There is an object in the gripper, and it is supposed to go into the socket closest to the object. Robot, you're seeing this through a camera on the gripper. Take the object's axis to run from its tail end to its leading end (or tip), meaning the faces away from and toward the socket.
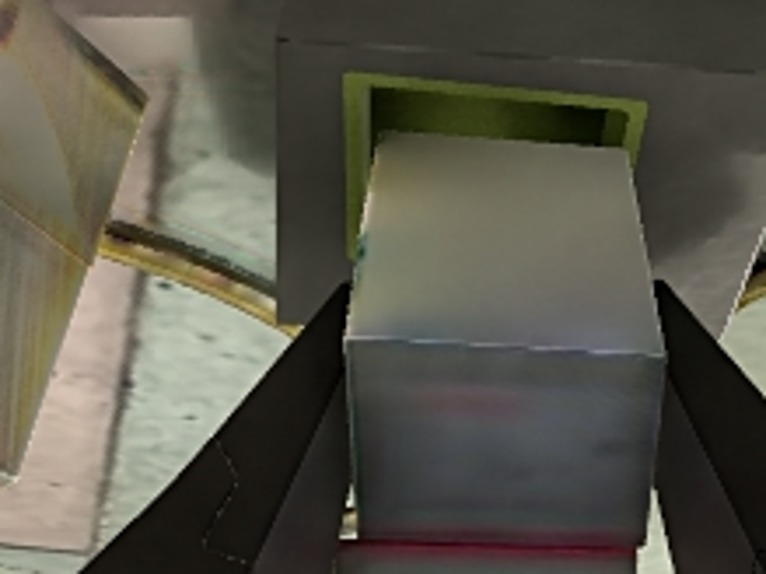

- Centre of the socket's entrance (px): (489, 180)
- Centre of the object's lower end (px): (501, 226)
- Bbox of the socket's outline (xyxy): [351, 86, 638, 261]
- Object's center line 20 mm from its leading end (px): (501, 318)
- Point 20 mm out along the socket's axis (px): (491, 281)
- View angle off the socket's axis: 48°
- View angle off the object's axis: 38°
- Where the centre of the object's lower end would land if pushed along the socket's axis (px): (500, 171)
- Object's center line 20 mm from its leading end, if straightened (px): (505, 339)
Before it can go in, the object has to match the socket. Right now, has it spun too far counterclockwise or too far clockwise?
counterclockwise
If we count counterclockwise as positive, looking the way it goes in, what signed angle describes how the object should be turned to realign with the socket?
-3°
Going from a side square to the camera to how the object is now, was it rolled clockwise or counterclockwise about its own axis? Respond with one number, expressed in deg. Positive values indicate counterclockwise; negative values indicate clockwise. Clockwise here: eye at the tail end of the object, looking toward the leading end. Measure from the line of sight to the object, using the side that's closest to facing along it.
-3
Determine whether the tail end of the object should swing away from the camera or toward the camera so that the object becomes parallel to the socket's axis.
Away
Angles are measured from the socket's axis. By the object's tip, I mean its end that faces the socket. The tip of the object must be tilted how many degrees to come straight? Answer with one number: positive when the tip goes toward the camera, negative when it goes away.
+12°
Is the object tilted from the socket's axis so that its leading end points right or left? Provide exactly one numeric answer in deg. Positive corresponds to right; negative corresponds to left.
1
